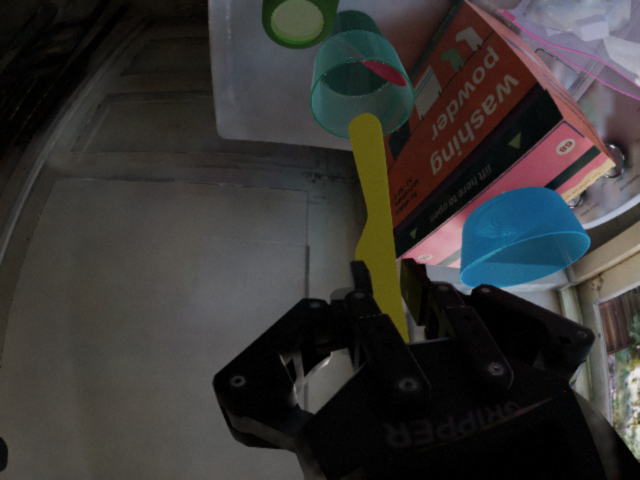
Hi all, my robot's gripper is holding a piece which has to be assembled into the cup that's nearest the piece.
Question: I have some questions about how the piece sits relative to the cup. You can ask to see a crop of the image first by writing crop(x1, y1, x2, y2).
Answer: crop(280, 10, 450, 180)
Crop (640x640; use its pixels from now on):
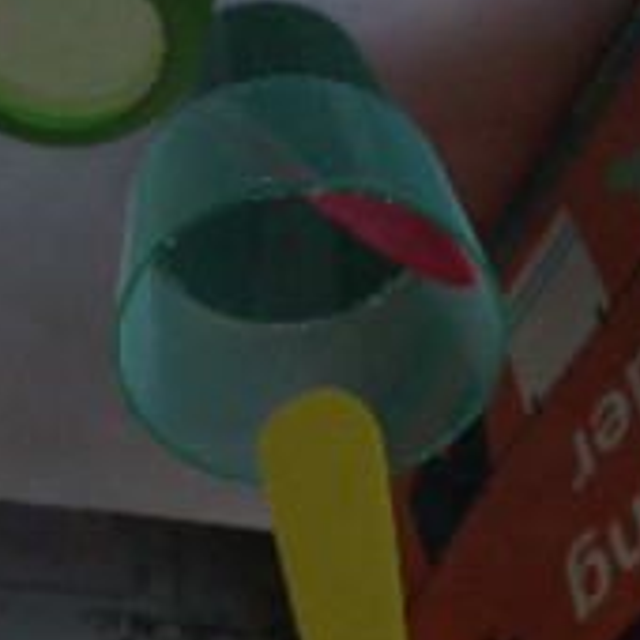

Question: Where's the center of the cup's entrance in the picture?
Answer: [311, 351]

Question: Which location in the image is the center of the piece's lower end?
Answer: [318, 391]

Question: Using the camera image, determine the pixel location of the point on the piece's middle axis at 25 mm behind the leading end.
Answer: [332, 476]

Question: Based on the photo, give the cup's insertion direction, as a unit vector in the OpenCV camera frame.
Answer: [0.00, -0.89, 0.46]

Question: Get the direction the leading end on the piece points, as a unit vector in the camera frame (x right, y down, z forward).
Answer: [-0.02, -0.91, 0.41]

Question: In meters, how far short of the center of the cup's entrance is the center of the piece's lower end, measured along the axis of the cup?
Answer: 0.0143 m

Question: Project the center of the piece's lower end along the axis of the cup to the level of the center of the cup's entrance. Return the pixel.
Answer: [312, 351]

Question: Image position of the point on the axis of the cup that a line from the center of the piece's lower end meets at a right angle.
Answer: [318, 391]

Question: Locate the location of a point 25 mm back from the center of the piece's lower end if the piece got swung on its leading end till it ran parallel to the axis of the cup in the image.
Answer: [331, 470]

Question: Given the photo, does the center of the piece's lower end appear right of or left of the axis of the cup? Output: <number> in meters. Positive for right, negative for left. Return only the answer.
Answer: 0.0001

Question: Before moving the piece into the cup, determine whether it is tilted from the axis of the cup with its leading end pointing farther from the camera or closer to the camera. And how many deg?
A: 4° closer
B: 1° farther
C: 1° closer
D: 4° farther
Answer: A

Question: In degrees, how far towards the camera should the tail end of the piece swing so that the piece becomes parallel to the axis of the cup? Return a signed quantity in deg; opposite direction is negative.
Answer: 4
